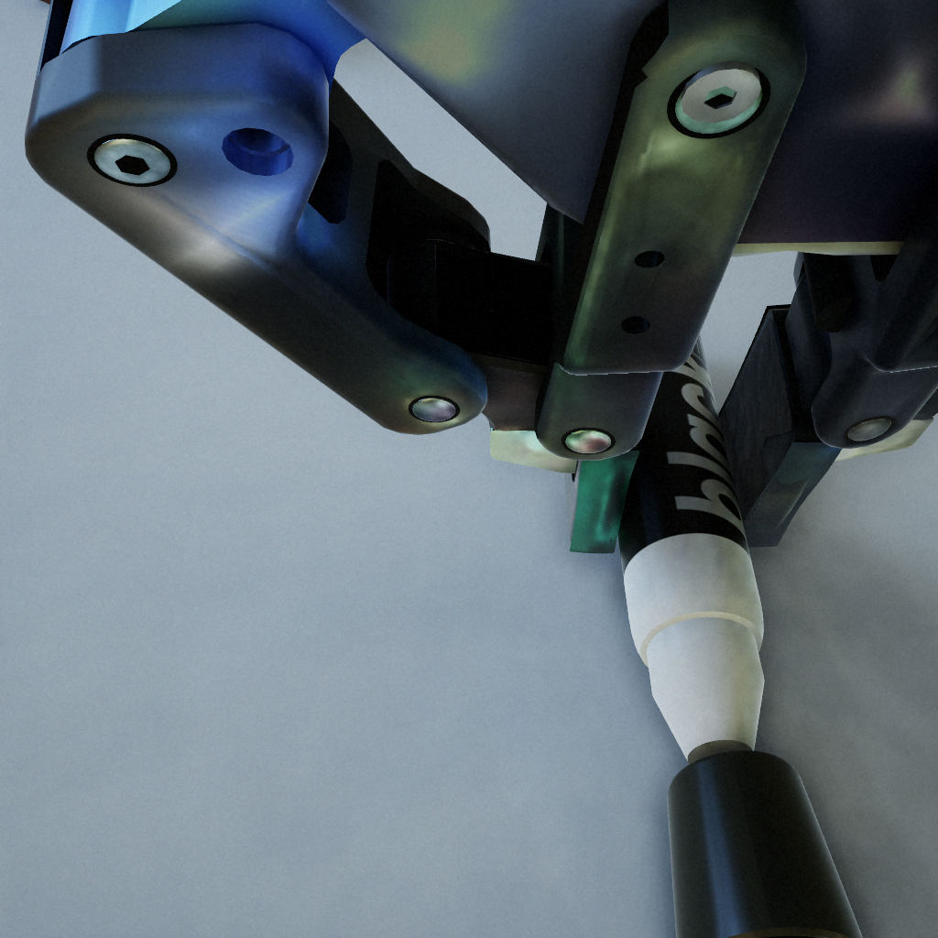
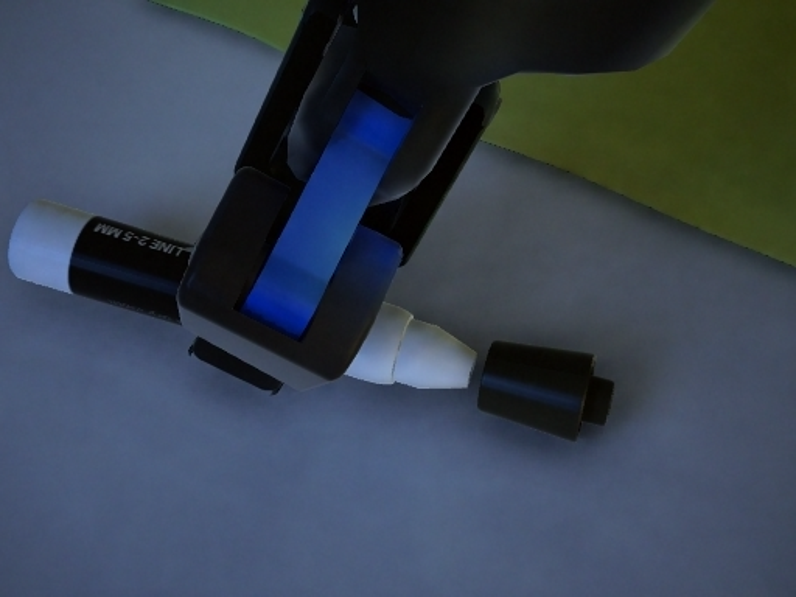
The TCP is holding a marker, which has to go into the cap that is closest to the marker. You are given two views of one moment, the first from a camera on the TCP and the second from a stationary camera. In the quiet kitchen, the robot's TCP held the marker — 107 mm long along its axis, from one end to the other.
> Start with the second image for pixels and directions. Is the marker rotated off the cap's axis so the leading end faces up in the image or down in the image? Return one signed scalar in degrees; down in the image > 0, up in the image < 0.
3
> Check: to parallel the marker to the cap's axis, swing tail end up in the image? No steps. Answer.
no
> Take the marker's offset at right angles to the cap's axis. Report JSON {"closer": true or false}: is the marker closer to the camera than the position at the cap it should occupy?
{"closer": true}
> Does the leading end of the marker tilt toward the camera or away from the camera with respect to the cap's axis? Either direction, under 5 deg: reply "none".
none
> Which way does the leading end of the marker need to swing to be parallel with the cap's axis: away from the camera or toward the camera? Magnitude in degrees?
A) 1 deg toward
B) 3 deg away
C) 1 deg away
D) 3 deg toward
D
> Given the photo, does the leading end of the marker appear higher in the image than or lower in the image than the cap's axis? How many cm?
higher, 0.03 cm
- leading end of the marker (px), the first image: (720, 756)
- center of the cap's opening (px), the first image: (732, 787)
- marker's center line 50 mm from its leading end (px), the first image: (667, 467)
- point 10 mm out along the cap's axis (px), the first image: (717, 719)
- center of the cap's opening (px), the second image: (486, 374)
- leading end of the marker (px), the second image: (472, 370)
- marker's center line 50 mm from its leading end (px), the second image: (259, 307)
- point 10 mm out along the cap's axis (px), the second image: (442, 364)
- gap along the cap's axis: 0.31 cm
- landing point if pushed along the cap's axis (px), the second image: (485, 373)
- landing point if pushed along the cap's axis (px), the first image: (725, 778)
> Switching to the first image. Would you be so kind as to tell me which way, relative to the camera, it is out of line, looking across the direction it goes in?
Toward the camera
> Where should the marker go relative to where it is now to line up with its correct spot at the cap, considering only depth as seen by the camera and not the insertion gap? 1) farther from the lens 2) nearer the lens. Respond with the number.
1
